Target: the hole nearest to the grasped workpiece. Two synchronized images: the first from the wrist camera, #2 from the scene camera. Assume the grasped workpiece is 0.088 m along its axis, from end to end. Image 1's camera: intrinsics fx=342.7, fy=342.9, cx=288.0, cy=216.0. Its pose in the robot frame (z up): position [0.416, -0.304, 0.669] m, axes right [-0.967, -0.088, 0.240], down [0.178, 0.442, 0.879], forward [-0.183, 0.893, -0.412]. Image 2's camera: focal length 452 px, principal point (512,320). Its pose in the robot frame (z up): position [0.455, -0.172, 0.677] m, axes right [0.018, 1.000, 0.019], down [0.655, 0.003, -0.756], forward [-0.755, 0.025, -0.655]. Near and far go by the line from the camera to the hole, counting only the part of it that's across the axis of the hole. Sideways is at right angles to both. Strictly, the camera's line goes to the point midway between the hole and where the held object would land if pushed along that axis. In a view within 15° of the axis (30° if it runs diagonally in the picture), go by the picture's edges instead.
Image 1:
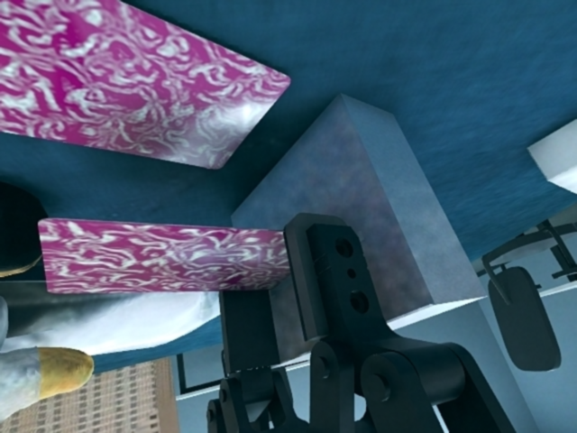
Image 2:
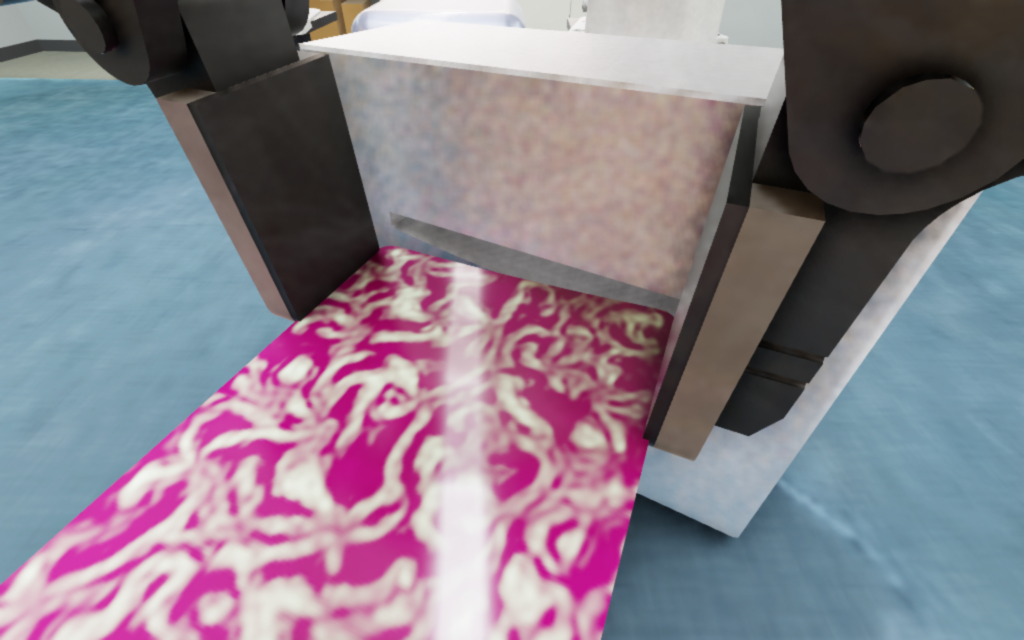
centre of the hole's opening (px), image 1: (308,264)
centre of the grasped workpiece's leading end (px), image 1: (302,265)
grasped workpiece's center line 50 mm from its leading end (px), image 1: (179,263)
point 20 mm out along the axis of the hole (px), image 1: (269,265)
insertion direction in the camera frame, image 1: [0.79, 0.07, 0.60]
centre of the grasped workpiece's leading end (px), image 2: (515,276)
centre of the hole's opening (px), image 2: (524,267)
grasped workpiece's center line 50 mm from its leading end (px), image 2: (334,546)
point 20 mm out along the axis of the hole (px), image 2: (464,330)
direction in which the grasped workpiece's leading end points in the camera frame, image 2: [0.40, -0.65, 0.65]
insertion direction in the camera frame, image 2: [0.48, -0.57, 0.67]
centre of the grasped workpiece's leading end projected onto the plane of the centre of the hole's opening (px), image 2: (524,267)
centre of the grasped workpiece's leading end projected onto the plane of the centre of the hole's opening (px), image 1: (308,265)
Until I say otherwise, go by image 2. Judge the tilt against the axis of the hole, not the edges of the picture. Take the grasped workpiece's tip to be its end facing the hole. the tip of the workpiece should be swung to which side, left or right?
right
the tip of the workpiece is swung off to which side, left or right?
left
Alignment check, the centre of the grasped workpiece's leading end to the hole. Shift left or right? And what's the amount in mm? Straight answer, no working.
right, 0.1 mm
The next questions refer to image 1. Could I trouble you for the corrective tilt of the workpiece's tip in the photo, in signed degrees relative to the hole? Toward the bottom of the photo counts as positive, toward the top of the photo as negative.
-2°
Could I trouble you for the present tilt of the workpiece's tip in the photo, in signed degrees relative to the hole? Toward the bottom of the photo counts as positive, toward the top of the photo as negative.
+2°
